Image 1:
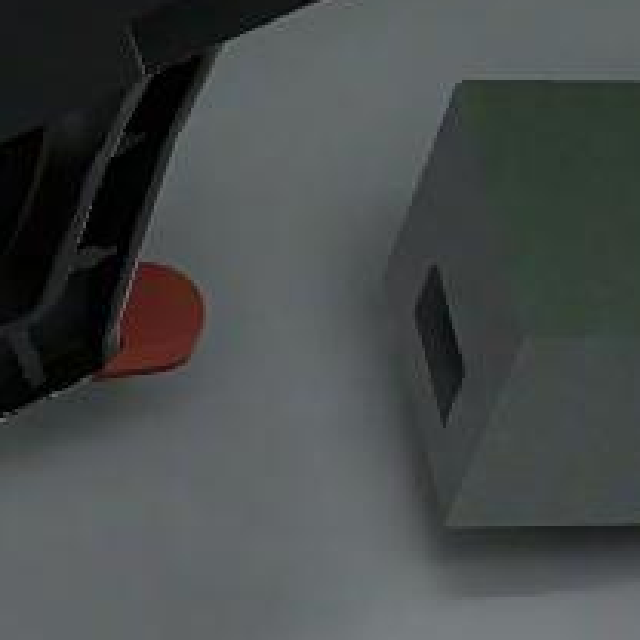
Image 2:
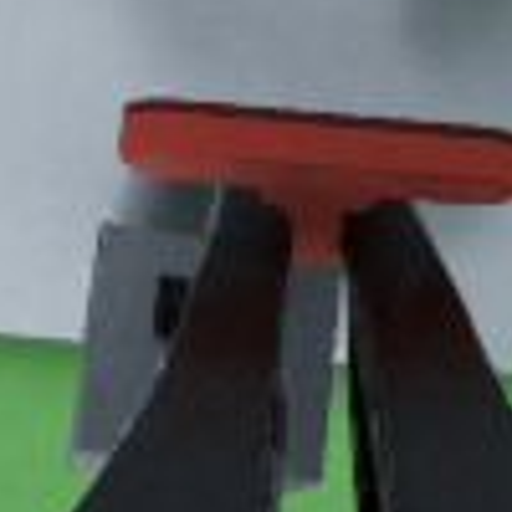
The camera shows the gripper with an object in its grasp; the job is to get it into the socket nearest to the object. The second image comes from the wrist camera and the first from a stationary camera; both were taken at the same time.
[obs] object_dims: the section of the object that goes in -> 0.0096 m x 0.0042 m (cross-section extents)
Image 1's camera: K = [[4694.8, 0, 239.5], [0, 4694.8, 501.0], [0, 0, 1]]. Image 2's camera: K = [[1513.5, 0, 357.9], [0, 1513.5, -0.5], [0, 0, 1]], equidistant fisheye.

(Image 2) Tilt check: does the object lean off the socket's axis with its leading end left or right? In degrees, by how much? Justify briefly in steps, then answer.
Leading end at (314, 246)
30 mm back along its center line: (317, 181)
If it were straight, that would be at (383, 168)
The difference has a component of 65.2 px left
At about 11.83 px/mm, that's 65.2 / 11.83 = 5.5 mm
Its tail end leans asin(5.5 / 30) = 11° that way, so its leading end points right
So: Right, 11°

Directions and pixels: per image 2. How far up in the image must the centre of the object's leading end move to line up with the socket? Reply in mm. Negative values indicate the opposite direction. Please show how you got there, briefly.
Leading end at (314, 246), socket at (212, 314)
Gap along the axis ≈ 19.0 mm
Pushed straight in, it lands at (282, 282)
Its miss has a component of 35.9 px up in the image
Scale that way ≈ 8.67 px/mm
Offset = 35.9 / 8.67 = 4.1 mm
So: -4.1

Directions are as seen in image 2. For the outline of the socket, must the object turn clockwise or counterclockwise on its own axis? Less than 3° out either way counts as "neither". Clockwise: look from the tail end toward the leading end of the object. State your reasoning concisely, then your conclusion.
Across its leading end, its midline runs from (281, 243) to (348, 249)
Matched to the socket, that would run from (281, 242) to (348, 249)
So it's rolled about 1° counterclockwise
So: neither

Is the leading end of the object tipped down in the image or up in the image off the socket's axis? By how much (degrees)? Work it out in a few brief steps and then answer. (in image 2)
Leading end at (314, 246)
30 mm back along its center line: (317, 181)
If it were straight, that would be at (383, 168)
The difference has a component of 14.4 px down in the image
At about 11.62 px/mm, that's 14.4 / 11.62 = 1.2 mm
Its tail end leans asin(1.2 / 30) = 2° that way, so its leading end points up in the image
So: Up, 2°

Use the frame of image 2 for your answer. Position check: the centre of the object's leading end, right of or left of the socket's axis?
Right

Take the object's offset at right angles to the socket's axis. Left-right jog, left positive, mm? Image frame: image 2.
8.0 mm

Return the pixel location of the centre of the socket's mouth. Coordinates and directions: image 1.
(439, 342)

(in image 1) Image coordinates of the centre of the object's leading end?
(198, 308)

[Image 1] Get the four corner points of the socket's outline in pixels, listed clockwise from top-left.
(435, 255), (466, 374), (443, 428), (413, 310)

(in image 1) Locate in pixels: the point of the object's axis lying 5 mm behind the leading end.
(146, 315)

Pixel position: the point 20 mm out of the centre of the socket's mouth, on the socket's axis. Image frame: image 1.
(214, 343)

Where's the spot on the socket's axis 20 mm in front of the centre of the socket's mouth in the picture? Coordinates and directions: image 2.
(237, 280)

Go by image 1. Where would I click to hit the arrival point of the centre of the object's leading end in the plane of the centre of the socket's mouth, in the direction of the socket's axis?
(407, 307)

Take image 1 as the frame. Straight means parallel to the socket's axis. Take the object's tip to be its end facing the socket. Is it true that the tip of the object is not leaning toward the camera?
Yes

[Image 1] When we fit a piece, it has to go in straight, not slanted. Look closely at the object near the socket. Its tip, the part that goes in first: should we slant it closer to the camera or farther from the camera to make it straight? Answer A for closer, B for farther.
A
